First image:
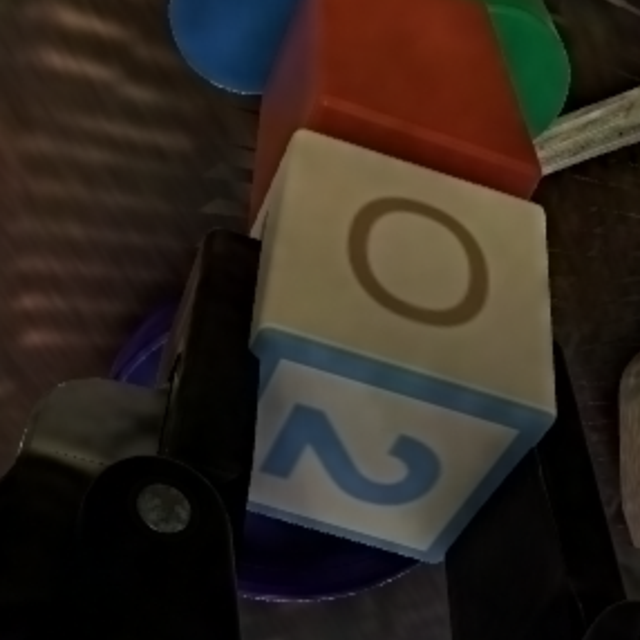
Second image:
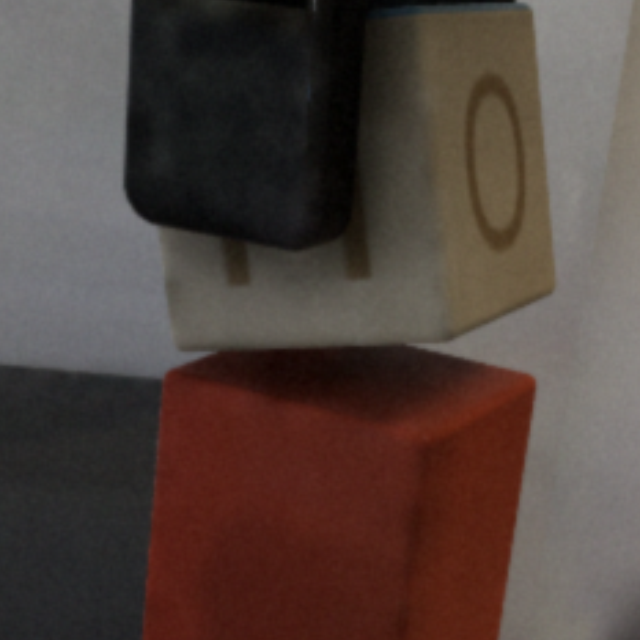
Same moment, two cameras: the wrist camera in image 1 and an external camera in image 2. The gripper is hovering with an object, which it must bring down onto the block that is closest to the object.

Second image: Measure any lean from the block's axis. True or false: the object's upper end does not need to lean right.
false

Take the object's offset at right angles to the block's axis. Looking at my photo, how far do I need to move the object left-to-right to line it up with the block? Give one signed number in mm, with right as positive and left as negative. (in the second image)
-0.9 mm

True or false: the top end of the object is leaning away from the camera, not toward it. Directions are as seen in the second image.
True

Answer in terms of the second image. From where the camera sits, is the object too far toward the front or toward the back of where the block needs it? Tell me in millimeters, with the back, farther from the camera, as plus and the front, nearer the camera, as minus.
+1.6 mm
